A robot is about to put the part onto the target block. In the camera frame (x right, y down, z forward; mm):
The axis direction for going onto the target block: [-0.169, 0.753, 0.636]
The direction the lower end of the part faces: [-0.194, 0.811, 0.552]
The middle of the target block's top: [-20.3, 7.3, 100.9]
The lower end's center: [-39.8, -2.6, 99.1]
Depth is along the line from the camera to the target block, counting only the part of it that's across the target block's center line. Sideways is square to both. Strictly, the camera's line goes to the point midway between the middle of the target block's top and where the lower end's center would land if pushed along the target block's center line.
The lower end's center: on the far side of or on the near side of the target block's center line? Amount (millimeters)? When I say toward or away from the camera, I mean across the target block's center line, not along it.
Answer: Far side, 9.8 mm
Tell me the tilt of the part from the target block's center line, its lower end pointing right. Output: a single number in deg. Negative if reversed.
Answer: -3
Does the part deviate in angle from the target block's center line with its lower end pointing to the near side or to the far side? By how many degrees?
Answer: Near side, 5°
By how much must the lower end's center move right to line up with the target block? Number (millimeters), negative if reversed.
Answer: 18.9
